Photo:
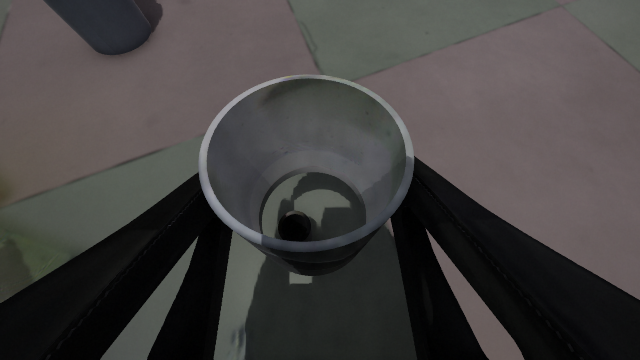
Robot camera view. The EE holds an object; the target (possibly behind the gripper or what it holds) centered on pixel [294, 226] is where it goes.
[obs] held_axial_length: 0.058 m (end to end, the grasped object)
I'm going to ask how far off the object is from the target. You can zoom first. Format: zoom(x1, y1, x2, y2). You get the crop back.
zoom(200, 120, 400, 320)
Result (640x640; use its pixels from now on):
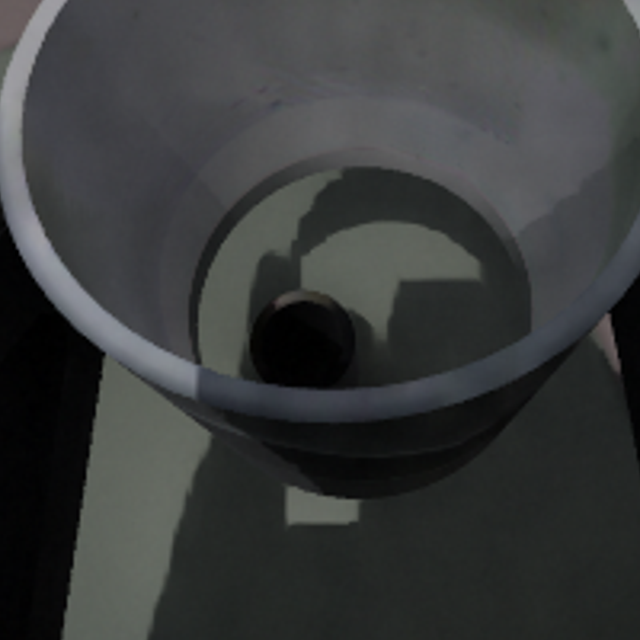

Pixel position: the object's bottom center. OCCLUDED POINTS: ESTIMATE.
[362, 308]

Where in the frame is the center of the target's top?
[302, 340]

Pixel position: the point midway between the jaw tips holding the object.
[354, 146]

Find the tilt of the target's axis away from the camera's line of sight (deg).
12°

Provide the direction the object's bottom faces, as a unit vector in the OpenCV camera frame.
[0.00, 0.47, 0.88]

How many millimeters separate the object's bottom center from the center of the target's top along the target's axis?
Hard to tell when looking along the axis: probably 2 to 15 mm. A look from the side would settle it.

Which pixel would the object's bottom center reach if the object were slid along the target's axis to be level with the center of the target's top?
[363, 325]

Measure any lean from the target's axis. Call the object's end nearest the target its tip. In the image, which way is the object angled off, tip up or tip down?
Tip down

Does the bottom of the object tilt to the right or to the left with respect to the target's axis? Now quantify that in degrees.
0°

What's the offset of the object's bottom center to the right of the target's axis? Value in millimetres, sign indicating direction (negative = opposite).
10.5

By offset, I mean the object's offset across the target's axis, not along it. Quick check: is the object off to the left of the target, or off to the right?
It's off to the right.

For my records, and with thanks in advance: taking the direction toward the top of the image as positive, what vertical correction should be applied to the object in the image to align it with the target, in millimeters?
-2.6 mm
